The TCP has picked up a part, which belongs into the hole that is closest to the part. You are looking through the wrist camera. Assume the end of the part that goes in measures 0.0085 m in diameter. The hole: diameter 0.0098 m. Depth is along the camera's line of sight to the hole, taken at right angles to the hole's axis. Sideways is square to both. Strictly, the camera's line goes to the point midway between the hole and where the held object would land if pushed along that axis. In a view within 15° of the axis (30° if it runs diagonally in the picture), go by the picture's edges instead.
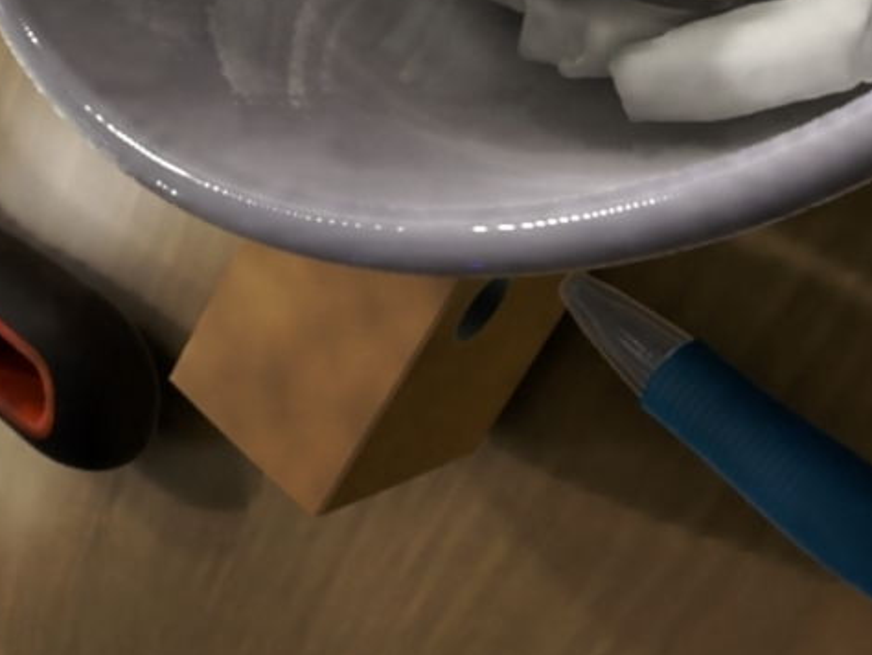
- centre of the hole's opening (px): (483, 308)
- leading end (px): (569, 282)
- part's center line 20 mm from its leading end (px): (690, 389)
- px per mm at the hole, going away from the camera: 2.6
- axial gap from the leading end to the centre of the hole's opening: 0.5 cm
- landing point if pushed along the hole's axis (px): (533, 258)
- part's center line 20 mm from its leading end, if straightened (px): (710, 374)

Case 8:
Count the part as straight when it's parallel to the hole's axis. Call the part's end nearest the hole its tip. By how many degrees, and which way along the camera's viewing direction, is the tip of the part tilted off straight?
13° away from the camera

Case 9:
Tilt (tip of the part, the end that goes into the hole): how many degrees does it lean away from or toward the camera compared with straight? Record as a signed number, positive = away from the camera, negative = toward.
13°

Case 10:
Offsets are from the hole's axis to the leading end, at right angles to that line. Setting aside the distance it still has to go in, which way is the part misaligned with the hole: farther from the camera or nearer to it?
Farther

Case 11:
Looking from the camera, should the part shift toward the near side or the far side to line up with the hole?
Near side

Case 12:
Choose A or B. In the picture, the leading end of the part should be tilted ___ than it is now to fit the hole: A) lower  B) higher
A

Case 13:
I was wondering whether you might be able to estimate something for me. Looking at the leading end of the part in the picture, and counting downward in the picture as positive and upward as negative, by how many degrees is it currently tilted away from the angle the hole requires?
-8°
